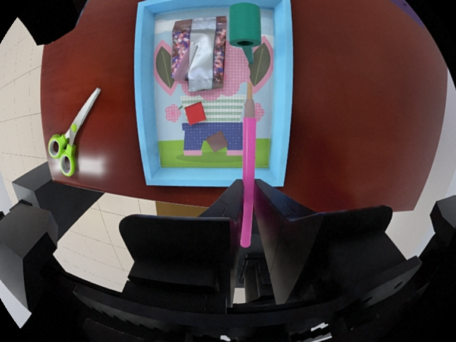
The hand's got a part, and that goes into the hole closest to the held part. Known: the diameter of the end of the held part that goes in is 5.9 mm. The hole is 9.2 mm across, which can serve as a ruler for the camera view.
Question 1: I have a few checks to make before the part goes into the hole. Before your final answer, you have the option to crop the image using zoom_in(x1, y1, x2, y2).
zoom_in(170, 10, 300, 140)
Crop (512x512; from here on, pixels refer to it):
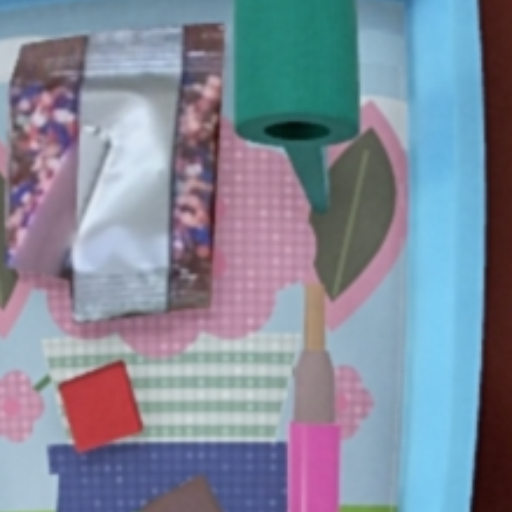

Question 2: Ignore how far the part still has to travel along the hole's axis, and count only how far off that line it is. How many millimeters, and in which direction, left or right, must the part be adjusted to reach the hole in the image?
2 mm, left

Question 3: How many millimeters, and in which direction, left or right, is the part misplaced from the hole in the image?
2 mm, right
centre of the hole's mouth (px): (297, 131)
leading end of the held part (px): (314, 284)
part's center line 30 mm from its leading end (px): (313, 501)
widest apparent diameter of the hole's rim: 68 px
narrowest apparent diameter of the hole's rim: 19 px
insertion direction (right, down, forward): [0.00, -0.92, -0.39]
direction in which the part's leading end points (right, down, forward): [-0.01, -0.93, -0.37]
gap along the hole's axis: 23 mm
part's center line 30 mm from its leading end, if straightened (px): (310, 500)
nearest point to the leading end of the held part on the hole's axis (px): (297, 286)
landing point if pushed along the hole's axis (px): (313, 126)
